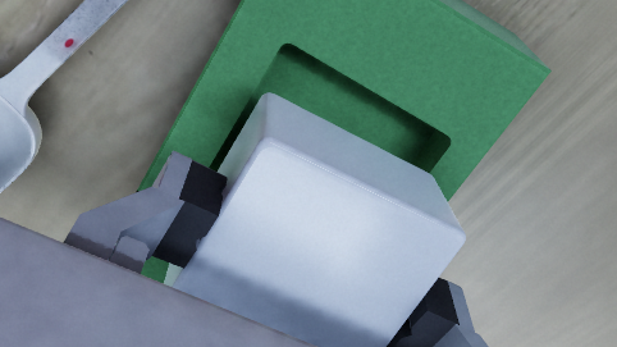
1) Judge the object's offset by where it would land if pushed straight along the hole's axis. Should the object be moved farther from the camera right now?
No

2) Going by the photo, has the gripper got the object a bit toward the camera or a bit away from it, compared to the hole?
A bit away from the camera, 8.8 mm.

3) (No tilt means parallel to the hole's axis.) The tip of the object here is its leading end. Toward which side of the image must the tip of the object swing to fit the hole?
Right

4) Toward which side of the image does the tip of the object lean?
Left

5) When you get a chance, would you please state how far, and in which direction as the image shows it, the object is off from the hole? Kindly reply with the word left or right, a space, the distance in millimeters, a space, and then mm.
left 2.7 mm

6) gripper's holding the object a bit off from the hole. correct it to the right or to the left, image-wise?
to the right
